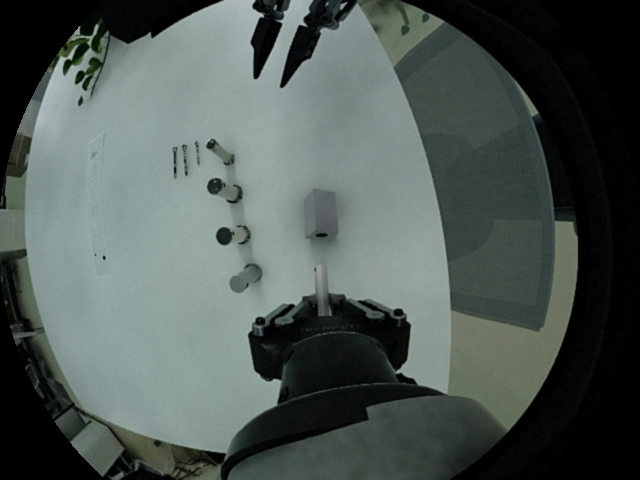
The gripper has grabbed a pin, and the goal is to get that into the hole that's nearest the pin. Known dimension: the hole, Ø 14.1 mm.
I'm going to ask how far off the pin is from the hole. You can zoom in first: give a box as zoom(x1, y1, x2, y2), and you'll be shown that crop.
zoom(280, 190, 400, 310)
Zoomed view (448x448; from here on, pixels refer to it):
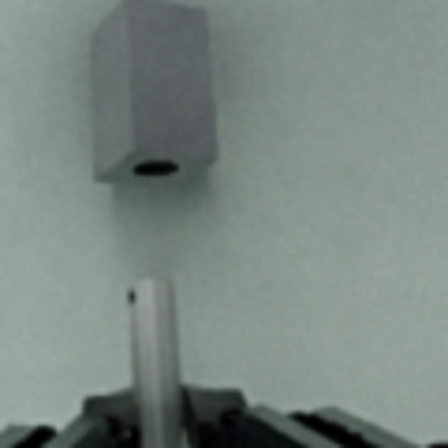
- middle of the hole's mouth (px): (155, 168)
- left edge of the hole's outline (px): (131, 170)

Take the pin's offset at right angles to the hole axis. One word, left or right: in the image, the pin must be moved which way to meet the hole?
right

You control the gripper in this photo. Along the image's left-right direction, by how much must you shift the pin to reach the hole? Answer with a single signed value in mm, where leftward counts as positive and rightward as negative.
-2.9 mm
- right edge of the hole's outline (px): (179, 167)
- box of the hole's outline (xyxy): [132, 161, 179, 176]
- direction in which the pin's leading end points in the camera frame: [-0.05, -0.88, 0.47]

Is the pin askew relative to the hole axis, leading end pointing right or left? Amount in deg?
left, 1 degree
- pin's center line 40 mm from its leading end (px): (159, 421)
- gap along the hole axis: 34.2 mm

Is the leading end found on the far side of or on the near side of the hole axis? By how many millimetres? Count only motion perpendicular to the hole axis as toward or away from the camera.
Can't tell exactly from this view: somewhere between 4.0 mm to the near side and 11.0 mm to the far side. I'd look again from closer, or from another side.
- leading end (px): (151, 286)
